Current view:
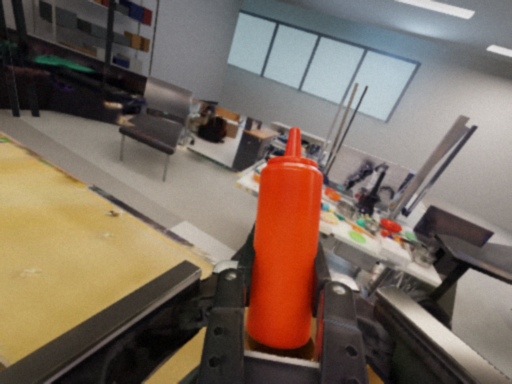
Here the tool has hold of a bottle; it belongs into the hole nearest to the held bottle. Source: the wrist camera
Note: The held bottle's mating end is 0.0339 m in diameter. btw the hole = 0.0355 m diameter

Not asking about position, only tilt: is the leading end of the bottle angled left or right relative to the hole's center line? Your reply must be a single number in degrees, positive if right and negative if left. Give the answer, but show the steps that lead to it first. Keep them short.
Leading end at (277, 332)
50 mm back along its center line: (285, 237)
If it were straight, that would be at (288, 240)
The difference has a component of 3.2 px left
At about 1.92 px/mm, that's 3.2 / 1.92 = 1.7 mm
Its tail end leans asin(1.7 / 50) = 2° that way, so its leading end points right
So: +2

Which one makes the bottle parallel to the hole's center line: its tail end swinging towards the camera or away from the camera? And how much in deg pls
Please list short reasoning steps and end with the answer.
If it were straight, the bottle would be seen about 55° from end-on
It's seen about 65° from end-on
Its tail end leans 65 - 55 = 10° away from the camera, so its leading end points towards the camera
So: 10° towards
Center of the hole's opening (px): (280, 340)
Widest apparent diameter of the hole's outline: 70 px
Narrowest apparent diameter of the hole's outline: 47 px
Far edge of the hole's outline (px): (282, 320)
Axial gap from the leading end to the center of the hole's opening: 3.7 mm
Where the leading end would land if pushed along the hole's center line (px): (276, 339)
